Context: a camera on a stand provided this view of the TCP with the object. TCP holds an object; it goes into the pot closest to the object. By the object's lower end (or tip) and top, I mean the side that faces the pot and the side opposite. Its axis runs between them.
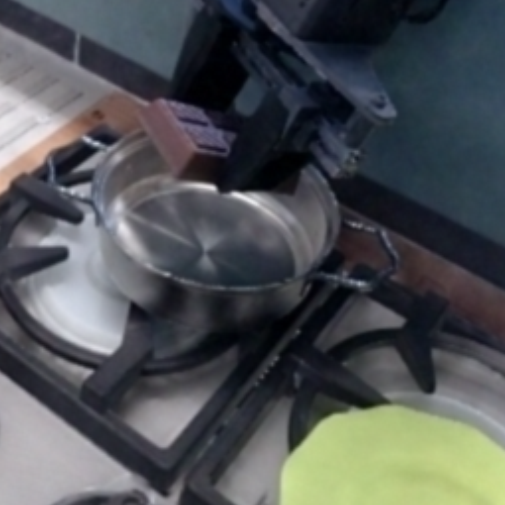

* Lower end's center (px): (215, 156)
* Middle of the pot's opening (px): (214, 195)
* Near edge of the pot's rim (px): (199, 284)
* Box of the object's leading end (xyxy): [131, 113, 294, 197]
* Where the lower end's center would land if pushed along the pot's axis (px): (205, 211)
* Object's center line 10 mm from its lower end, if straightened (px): (219, 135)
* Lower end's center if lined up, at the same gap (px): (224, 141)
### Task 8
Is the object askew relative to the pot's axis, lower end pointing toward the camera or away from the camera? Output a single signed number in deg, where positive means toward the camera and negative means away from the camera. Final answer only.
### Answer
12
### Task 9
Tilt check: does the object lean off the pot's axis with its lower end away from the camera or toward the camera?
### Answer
Toward
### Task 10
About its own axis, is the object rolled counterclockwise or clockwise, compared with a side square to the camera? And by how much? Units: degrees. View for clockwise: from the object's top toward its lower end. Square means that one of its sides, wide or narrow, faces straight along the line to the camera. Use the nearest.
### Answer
Clockwise, 34 deg
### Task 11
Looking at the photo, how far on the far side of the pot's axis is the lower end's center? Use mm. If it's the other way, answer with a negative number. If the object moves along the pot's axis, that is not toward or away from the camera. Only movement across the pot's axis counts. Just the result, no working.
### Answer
-10.0
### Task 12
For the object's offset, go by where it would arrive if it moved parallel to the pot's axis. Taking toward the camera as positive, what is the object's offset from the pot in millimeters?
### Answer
10.0 mm
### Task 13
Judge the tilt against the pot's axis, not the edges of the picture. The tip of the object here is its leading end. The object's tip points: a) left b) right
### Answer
a
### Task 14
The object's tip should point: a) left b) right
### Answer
b
